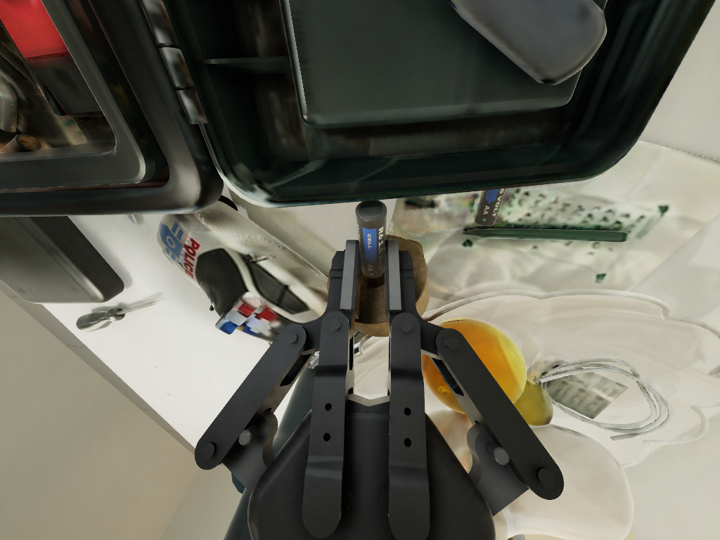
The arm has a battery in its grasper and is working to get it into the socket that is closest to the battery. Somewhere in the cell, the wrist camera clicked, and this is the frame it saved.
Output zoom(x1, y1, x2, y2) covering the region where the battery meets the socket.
zoom(320, 210, 440, 330)
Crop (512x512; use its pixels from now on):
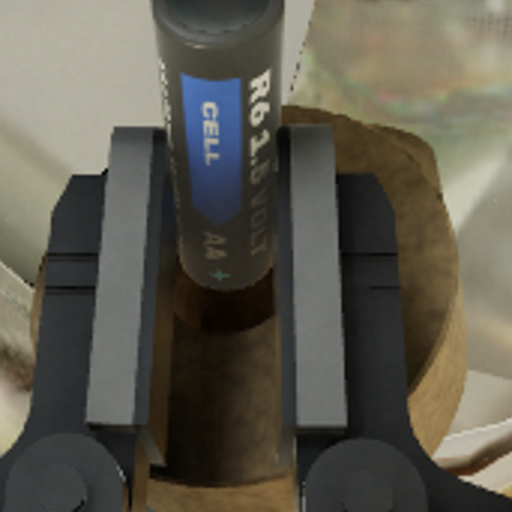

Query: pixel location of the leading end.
x=227, y=254

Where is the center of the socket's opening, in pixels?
x=230, y=272

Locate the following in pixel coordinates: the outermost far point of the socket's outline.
x=207, y=223

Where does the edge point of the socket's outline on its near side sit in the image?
x=256, y=326

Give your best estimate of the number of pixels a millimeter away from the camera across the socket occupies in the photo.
5.7

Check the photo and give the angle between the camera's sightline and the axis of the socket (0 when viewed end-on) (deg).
34

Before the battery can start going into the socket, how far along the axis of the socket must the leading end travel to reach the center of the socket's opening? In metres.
0.0015 m

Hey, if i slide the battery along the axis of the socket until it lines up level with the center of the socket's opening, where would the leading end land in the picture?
x=229, y=259

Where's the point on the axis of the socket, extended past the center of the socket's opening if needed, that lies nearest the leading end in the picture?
x=228, y=267

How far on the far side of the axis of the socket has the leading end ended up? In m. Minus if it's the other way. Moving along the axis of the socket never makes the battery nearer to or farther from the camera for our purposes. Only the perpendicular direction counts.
+0.0022

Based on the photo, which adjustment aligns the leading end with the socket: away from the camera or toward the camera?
toward

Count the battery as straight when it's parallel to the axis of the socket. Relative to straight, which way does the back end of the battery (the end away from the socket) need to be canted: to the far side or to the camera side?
Far side

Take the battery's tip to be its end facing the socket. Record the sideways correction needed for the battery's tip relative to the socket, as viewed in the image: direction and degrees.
Right, 12°

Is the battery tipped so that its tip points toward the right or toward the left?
Its tip points toward the left.
